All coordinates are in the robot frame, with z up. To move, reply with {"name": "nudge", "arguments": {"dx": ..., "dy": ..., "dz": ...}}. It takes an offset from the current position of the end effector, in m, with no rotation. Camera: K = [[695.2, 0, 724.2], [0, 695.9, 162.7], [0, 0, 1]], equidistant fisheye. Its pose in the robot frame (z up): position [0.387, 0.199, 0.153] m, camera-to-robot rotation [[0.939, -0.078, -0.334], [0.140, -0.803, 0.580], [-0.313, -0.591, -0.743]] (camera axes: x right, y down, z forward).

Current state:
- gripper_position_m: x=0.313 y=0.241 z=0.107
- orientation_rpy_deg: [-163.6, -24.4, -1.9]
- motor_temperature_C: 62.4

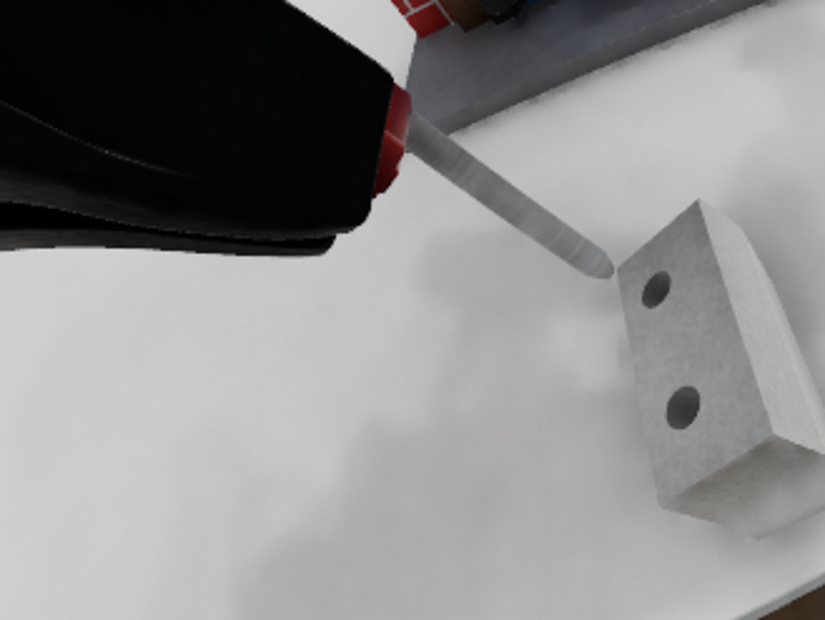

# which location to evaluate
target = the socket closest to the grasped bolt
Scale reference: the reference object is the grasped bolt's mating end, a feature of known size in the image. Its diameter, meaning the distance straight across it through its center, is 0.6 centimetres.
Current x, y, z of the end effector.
x=0.313 y=0.241 z=0.107
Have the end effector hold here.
{"name": "nudge", "arguments": {"dx": 0.000, "dy": 0.000, "dz": 0.000}}
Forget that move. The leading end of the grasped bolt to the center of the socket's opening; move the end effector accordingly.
{"name": "nudge", "arguments": {"dx": 0.005, "dy": 0.002, "dz": -0.011}}
